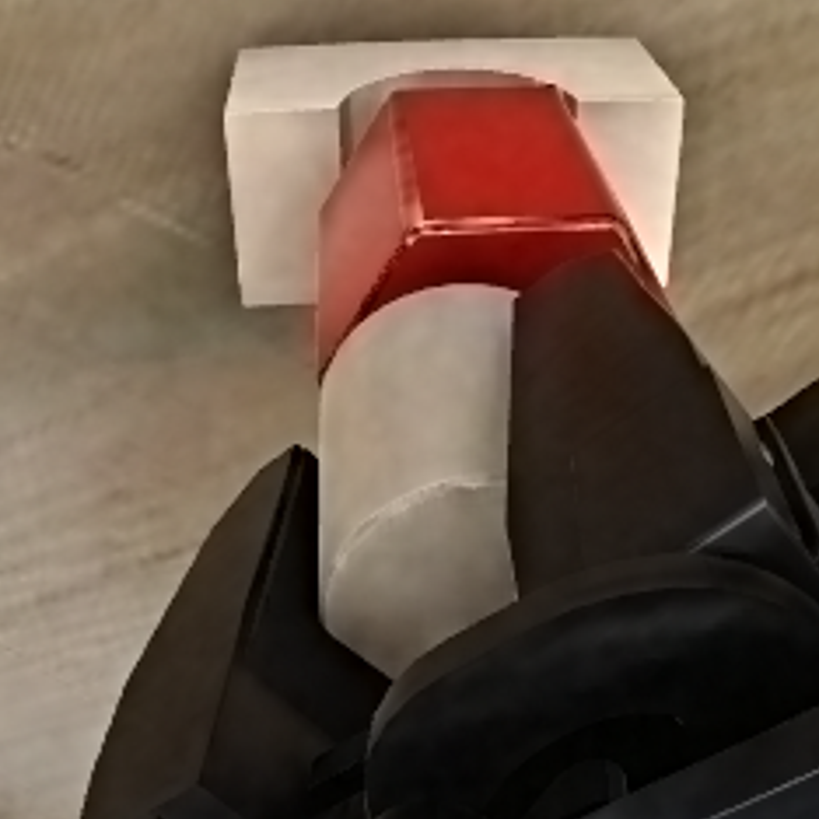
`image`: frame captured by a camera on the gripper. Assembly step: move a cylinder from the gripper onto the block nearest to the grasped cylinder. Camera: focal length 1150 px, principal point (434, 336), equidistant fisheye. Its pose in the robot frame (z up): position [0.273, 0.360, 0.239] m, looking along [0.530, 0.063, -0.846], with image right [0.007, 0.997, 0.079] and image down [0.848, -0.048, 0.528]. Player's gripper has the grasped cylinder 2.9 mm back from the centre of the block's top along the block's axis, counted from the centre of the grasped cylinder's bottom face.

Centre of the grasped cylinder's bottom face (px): (459, 402)
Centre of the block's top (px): (511, 379)
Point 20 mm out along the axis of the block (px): (539, 499)
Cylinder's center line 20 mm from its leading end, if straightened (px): (480, 528)
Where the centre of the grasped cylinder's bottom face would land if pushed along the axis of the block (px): (456, 386)
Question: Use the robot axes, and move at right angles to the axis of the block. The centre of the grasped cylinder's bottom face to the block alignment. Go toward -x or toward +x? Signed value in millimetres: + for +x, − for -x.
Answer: -1
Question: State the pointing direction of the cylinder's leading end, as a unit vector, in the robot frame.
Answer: [0.00, 0.01, -1.00]
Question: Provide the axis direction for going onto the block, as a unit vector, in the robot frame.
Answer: [0.00, 0.00, -1.00]
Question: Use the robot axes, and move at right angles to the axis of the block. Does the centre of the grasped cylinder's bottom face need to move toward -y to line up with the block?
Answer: No
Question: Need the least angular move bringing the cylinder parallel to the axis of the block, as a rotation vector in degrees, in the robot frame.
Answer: [0, 0, 0]
